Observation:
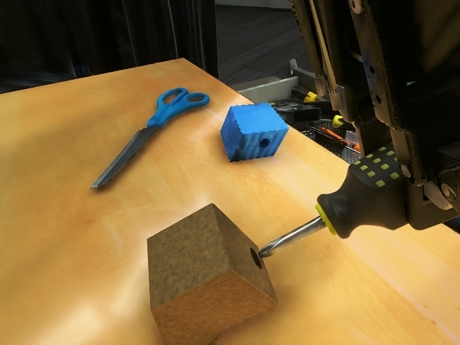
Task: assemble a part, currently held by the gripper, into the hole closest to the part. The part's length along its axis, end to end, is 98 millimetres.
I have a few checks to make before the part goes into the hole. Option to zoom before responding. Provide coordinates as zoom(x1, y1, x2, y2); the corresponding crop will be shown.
zoom(230, 200, 330, 300)
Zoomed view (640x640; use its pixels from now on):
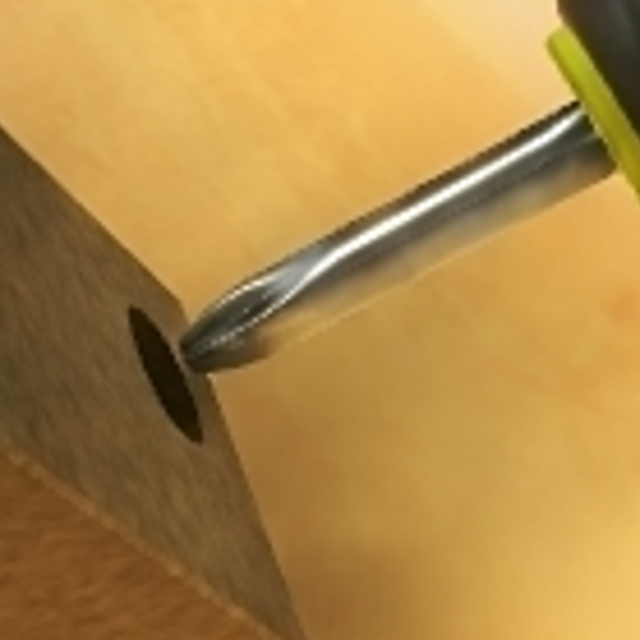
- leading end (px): (186, 358)
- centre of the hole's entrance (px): (165, 375)
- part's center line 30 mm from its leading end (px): (521, 180)
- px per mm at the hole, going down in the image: 13.0
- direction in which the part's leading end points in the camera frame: [-0.85, 0.51, 0.17]
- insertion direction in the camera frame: [-0.86, 0.49, 0.17]
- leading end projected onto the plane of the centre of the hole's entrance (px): (162, 370)
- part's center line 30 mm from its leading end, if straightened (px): (525, 187)
